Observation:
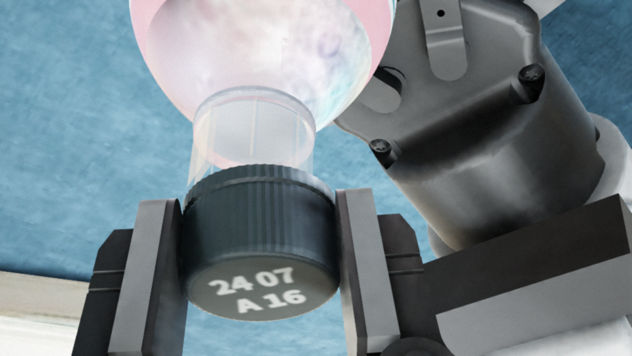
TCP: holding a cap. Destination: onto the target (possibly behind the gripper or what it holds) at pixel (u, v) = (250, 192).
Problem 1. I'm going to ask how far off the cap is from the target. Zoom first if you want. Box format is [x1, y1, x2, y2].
[70, 66, 360, 356]
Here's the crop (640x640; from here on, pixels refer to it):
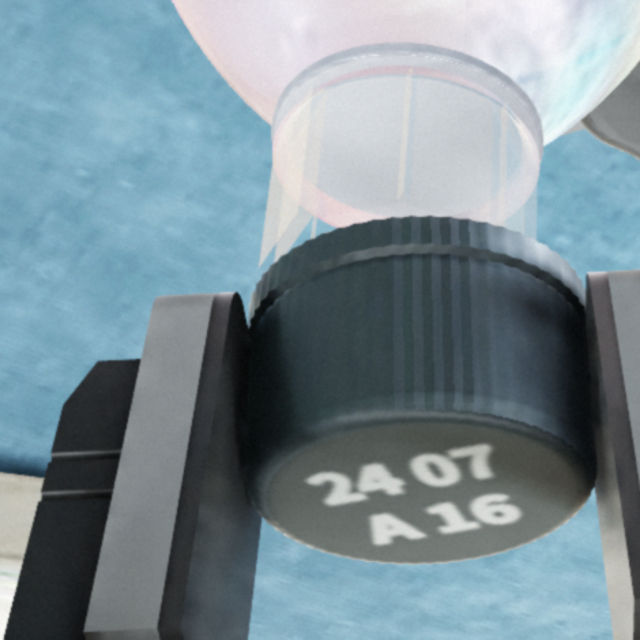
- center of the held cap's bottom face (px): (419, 313)
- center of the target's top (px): (398, 278)
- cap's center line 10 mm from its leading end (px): (421, 409)
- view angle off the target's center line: 55°
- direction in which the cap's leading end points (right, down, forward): [-0.06, -0.82, 0.57]
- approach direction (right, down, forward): [0.00, -0.81, 0.59]
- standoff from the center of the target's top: 4.1 mm
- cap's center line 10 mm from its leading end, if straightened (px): (414, 407)
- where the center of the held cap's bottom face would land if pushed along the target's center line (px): (422, 277)
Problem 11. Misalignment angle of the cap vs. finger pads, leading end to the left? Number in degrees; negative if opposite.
0
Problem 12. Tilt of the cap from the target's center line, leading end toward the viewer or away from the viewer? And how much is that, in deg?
1° toward
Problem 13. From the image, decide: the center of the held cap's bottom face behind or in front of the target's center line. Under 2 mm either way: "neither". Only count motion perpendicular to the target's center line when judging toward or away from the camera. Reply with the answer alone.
neither
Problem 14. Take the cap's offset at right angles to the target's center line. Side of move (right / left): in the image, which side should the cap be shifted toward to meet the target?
Left
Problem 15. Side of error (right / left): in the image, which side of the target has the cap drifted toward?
Right
